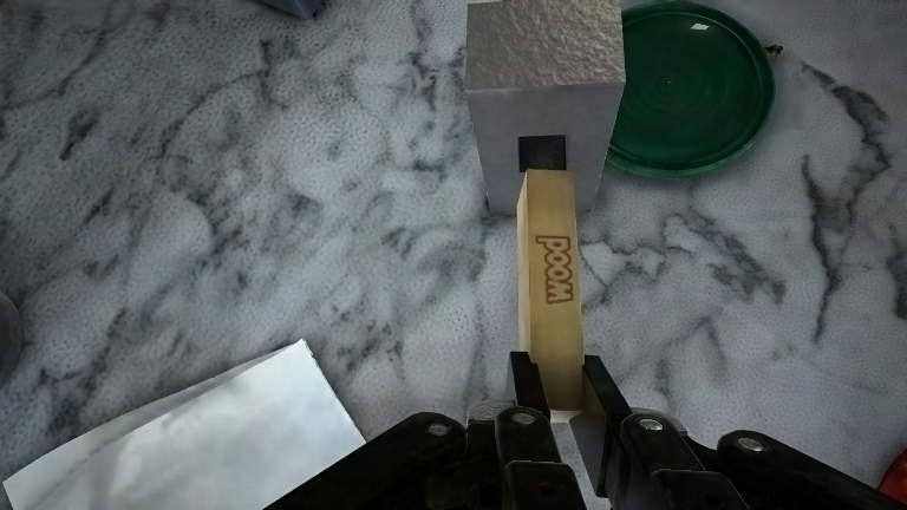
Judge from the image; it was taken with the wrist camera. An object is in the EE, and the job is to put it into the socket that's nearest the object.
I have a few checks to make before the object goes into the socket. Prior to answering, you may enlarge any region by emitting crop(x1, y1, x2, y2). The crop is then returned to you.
crop(280, 0, 780, 500)
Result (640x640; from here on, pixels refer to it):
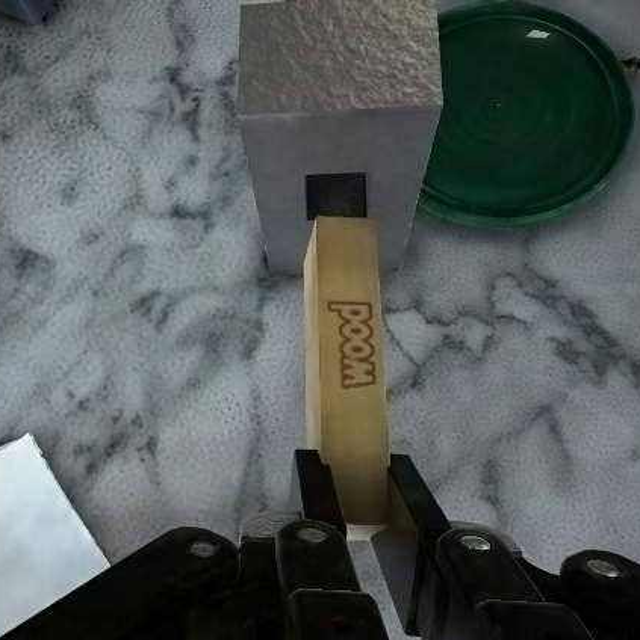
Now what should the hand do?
Tilt the object's rear end 7 degrees away from the viewer, pivoting on its leading end. Roll it 9 degrees anticlockwise, as seen from its rear end. Then slide it straight in.
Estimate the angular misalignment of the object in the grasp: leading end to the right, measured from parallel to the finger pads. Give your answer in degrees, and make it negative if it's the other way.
-1
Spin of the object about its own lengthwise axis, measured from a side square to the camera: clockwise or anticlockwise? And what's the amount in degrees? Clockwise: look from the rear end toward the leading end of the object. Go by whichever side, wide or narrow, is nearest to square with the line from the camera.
Clockwise, 11 degrees
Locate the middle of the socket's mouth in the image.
(337, 198)
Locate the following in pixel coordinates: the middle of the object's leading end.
(337, 241)
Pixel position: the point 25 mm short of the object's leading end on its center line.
(340, 328)
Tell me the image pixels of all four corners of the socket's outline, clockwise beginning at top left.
(303, 174), (373, 171), (367, 218), (306, 220)
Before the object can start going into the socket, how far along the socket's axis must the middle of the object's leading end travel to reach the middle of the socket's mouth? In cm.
1.23 cm
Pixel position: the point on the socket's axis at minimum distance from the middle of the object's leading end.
(338, 240)
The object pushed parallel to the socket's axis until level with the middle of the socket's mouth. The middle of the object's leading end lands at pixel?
(336, 199)
